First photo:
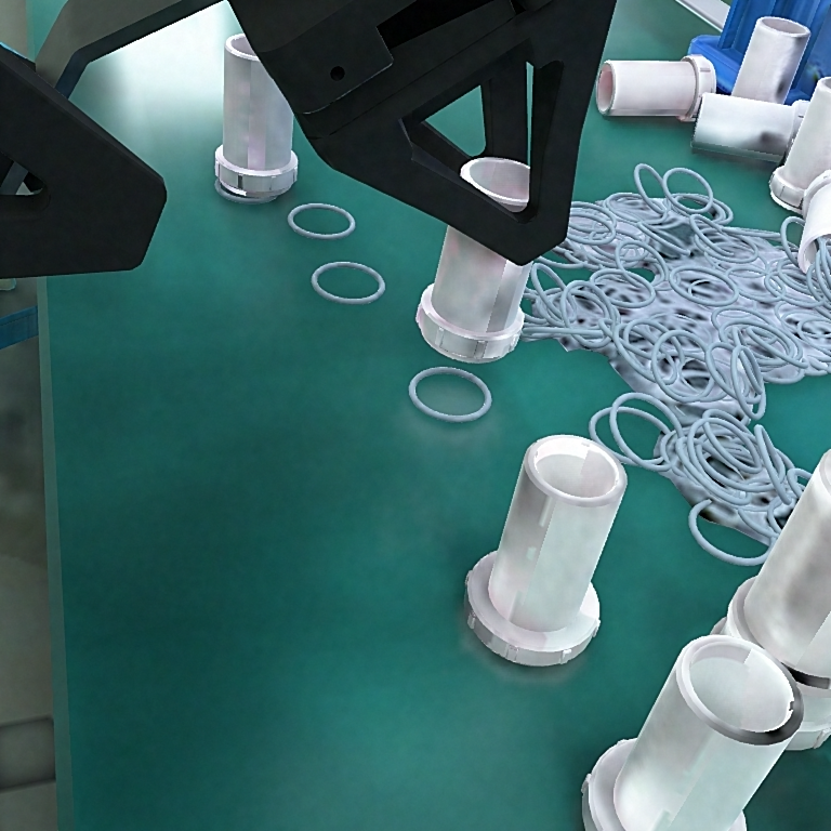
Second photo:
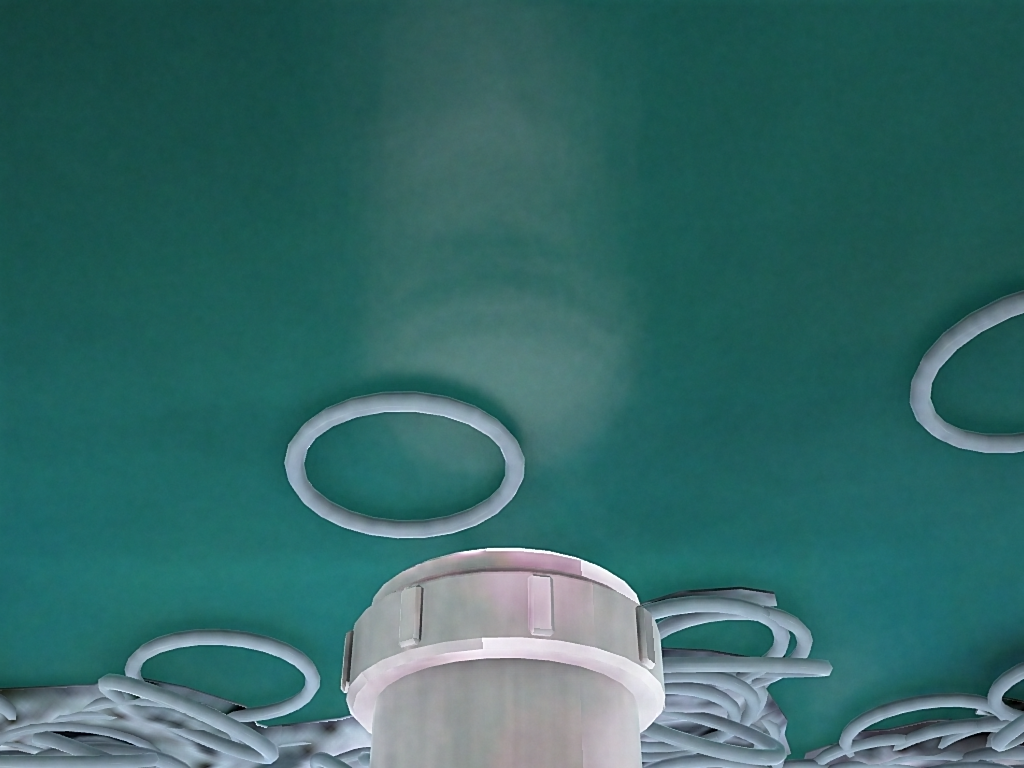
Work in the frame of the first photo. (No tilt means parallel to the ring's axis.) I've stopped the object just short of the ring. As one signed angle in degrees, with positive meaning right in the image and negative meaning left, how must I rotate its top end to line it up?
-3°

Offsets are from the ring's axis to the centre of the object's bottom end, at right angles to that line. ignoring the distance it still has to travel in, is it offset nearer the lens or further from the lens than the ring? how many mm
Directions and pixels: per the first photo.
further from the lens, 11.6 mm

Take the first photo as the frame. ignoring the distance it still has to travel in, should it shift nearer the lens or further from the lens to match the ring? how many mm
nearer the lens, 11.6 mm

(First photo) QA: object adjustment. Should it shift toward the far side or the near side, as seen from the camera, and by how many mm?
Near side, 11.6 mm

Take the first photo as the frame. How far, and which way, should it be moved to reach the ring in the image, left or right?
0.9 mm left

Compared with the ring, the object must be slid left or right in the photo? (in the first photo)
Left
